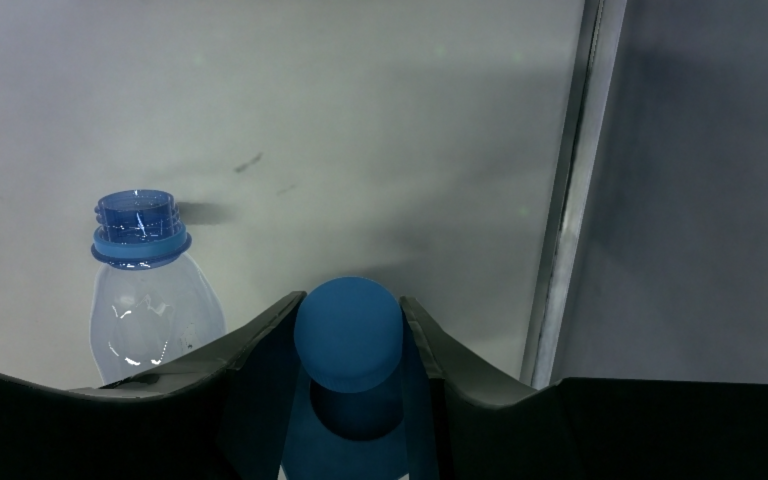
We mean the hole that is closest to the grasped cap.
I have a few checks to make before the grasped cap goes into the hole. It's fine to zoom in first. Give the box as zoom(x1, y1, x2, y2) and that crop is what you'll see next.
zoom(200, 210, 470, 480)
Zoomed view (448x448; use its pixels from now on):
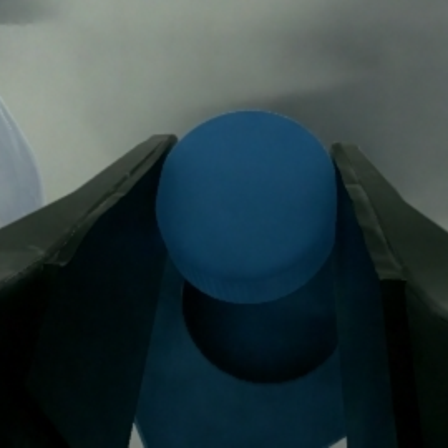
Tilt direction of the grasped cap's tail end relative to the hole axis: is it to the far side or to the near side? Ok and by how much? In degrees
0 degrees
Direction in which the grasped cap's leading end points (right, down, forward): [0.02, 0.58, 0.82]
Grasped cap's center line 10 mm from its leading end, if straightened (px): [254, 194]
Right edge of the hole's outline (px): [352, 308]
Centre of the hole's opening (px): [268, 290]
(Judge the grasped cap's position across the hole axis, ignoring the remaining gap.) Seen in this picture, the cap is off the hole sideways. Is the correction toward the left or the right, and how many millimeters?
Toward the right, 6.4 mm
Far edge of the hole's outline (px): [284, 210]
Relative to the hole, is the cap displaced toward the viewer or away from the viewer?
Away from the viewer
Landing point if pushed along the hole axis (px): [244, 259]
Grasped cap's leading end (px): [251, 215]
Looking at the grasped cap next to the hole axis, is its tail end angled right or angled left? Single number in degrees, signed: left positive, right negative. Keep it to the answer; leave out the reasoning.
8
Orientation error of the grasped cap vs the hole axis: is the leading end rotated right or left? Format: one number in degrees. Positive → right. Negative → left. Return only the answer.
8
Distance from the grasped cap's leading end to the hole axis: 8.3 mm
